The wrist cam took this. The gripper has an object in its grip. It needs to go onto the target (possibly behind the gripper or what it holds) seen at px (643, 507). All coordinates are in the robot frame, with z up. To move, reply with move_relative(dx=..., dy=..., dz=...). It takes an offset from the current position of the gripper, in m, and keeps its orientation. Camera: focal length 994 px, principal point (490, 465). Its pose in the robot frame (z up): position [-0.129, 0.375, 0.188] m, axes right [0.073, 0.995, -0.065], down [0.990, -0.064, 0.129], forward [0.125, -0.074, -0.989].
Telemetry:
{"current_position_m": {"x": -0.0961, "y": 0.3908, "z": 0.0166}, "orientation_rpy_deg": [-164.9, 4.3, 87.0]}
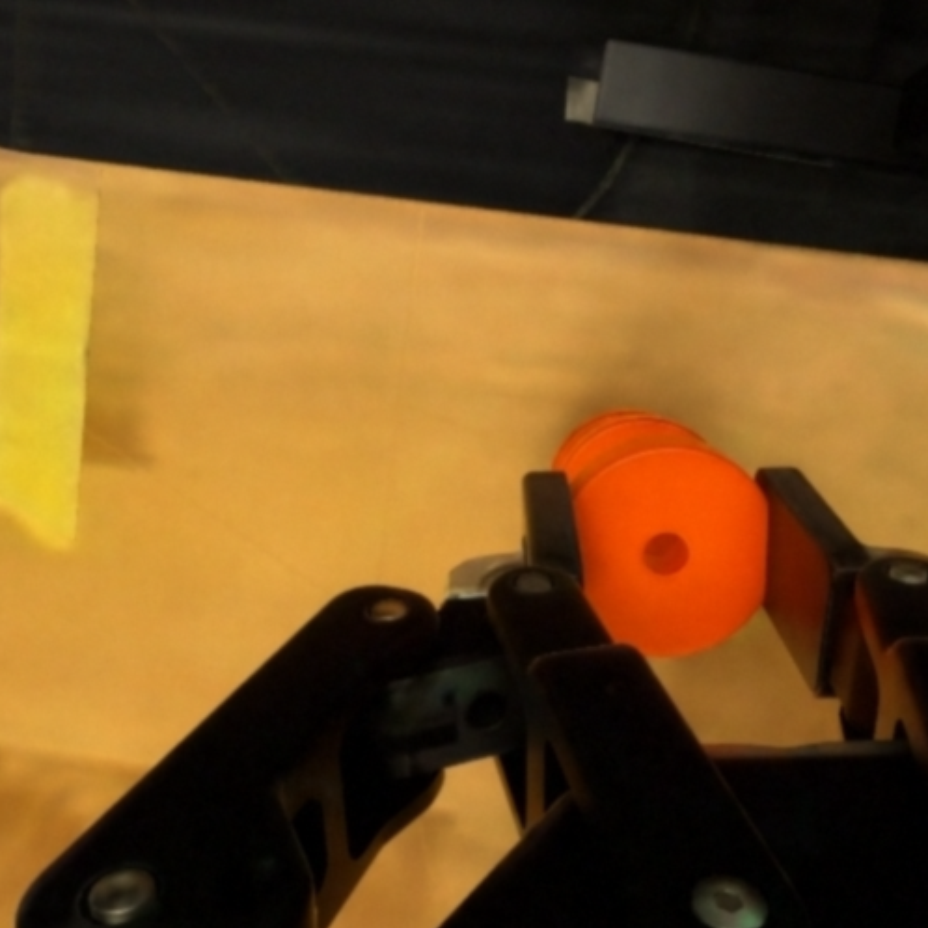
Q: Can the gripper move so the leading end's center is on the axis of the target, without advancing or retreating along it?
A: move_relative(dx=0.0004, dy=0.0004, dz=0.0000)
